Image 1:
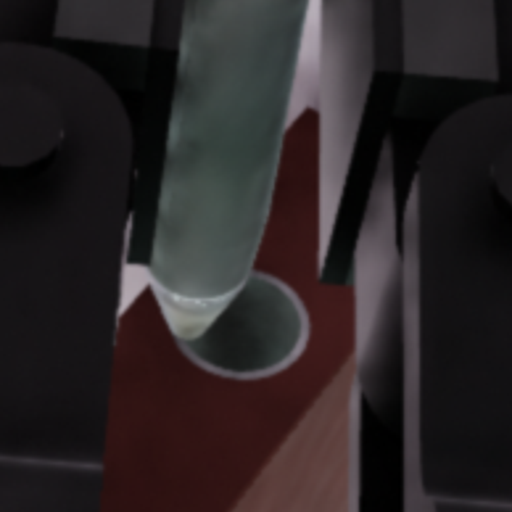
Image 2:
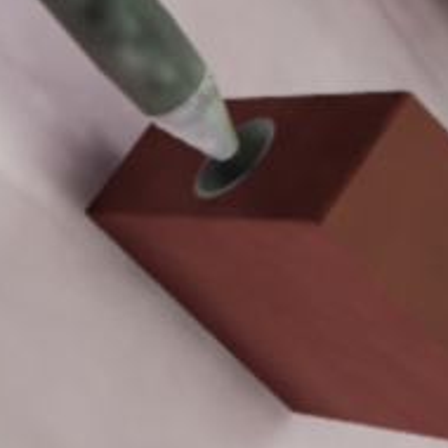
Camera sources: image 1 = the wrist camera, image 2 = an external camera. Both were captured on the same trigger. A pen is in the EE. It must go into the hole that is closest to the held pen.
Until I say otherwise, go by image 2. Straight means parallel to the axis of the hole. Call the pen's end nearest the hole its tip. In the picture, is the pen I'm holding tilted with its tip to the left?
Yes
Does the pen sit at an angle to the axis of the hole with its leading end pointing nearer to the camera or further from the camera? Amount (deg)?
Further, 2 degrees
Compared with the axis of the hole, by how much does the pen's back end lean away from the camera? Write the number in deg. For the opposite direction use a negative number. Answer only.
-2
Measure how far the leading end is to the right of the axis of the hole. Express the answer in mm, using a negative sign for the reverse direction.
0
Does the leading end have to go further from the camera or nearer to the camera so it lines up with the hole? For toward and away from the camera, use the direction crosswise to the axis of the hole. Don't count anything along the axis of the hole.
Further
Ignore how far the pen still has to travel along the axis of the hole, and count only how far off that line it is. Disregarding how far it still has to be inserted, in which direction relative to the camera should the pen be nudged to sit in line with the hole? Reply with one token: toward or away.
away
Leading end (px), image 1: (187, 326)
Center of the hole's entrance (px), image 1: (239, 322)
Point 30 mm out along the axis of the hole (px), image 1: (273, 87)
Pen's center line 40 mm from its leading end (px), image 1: (233, 21)
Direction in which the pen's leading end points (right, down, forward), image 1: [-0.10, 0.69, 0.72]
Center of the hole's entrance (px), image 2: (234, 157)
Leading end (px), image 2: (229, 152)
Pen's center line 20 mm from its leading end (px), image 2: (125, 31)
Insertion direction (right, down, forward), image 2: [0.66, 0.68, 0.32]
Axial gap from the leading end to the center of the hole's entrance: 3 mm
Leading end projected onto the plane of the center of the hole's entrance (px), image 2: (248, 171)
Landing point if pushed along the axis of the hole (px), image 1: (184, 350)
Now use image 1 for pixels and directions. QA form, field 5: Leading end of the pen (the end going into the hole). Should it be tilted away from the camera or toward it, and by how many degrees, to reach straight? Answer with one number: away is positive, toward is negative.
-4°
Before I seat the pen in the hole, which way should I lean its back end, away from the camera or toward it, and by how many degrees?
Away from the camera, by 4 degrees.
